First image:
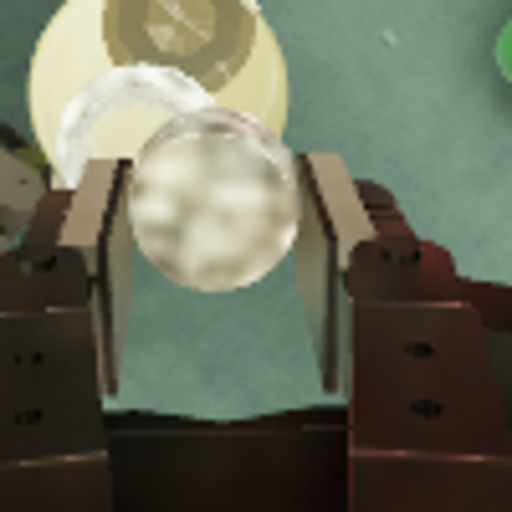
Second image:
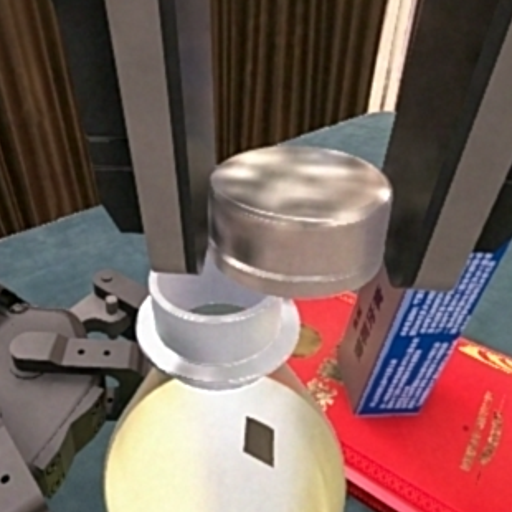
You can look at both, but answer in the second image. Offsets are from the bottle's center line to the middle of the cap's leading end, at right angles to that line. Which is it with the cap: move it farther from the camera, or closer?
Move it farther from the camera, 2.7 mm.
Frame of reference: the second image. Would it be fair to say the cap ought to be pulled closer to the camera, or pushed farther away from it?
pushed
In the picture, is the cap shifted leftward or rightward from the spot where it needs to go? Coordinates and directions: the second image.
It's shifted rightward.
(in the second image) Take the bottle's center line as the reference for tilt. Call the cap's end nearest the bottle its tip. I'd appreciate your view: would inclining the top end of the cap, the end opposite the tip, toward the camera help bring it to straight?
Yes
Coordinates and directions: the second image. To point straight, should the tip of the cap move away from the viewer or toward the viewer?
away
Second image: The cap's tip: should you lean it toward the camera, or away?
away
